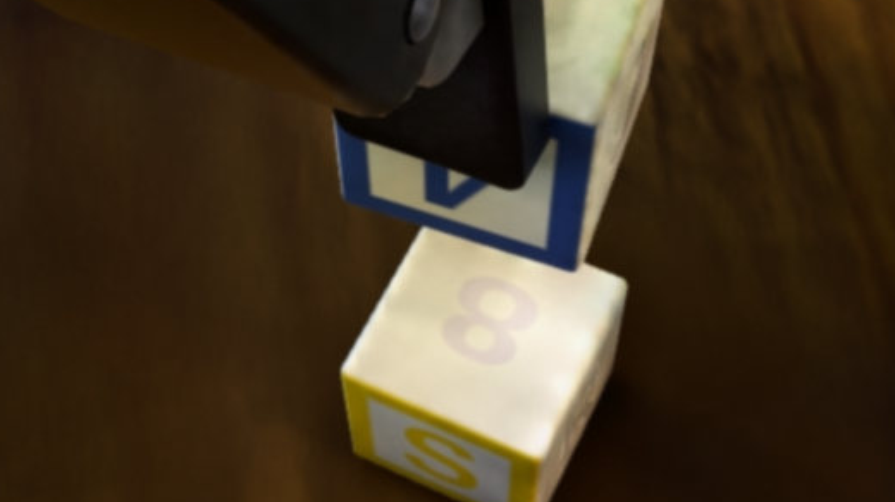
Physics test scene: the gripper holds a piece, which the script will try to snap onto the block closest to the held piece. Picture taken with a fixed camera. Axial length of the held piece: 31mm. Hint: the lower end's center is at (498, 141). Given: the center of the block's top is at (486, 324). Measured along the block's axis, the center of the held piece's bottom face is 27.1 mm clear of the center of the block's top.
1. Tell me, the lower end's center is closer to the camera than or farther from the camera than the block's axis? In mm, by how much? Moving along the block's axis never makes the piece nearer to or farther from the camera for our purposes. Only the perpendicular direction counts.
Farther, 11 mm

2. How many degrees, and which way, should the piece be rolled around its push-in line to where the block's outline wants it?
6.2° clockwise.

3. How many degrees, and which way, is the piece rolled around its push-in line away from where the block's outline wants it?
6.2° counterclockwise.

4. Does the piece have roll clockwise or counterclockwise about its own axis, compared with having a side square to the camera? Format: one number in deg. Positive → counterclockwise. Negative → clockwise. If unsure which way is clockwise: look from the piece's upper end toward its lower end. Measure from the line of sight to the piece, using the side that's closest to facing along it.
-16.9

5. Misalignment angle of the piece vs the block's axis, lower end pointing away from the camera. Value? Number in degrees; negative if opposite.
-0.3
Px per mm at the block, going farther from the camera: 6.7
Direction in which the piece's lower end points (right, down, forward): [-0.01, 0.50, 0.86]
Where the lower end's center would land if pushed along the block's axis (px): (494, 250)
